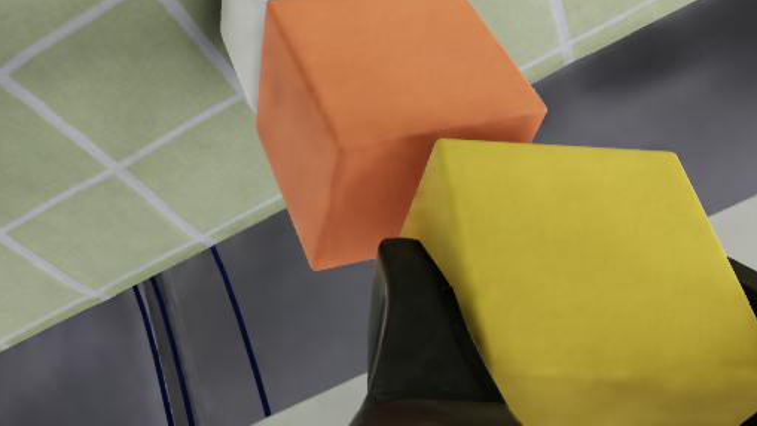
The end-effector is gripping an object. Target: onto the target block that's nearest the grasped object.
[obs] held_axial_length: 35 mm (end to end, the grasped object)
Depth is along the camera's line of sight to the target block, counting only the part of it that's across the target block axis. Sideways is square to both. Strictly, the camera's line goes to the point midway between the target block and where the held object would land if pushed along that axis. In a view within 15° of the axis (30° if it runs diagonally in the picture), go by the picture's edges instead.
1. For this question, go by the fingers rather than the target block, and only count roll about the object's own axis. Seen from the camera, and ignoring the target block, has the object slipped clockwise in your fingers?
Yes
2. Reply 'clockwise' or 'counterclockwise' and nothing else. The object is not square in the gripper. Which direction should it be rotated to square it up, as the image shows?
counterclockwise
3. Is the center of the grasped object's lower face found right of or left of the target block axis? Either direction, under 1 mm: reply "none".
right
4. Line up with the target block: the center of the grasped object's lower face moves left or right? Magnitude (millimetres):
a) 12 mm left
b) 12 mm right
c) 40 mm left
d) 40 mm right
a
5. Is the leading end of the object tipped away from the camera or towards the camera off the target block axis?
away
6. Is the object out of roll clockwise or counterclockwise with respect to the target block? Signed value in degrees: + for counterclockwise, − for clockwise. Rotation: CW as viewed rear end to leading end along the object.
-2
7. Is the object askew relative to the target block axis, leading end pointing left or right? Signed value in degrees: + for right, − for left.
13
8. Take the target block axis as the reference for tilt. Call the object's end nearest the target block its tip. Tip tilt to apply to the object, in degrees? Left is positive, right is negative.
+13°
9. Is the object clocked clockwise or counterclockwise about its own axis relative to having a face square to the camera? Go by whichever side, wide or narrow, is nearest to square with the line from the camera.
clockwise
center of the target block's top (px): [423, 198]
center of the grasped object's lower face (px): [517, 212]
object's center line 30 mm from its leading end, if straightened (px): [631, 396]
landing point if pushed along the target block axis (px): [489, 166]
